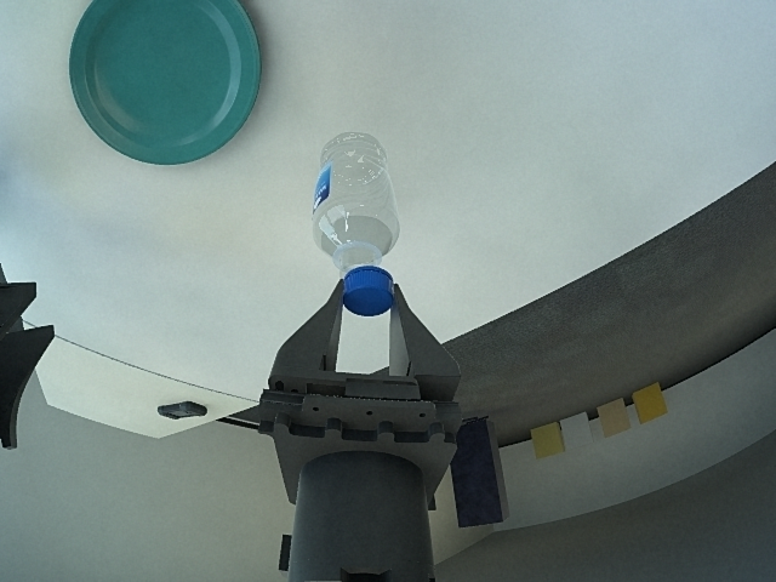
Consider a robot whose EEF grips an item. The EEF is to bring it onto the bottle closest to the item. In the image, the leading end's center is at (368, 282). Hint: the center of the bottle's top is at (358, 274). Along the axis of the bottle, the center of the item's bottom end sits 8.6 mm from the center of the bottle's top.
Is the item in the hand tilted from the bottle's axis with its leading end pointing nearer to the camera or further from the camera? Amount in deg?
Further, 5°

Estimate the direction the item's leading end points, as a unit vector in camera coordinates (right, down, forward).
[-0.03, -0.78, 0.63]

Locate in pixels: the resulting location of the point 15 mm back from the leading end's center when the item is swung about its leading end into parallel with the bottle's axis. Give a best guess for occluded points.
(370, 303)

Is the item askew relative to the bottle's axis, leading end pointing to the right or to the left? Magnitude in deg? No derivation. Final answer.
Right, 4°

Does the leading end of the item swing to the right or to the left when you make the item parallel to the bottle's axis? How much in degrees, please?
Left, 4°

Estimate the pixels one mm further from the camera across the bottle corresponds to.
1.0

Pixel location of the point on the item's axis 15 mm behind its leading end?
(368, 302)
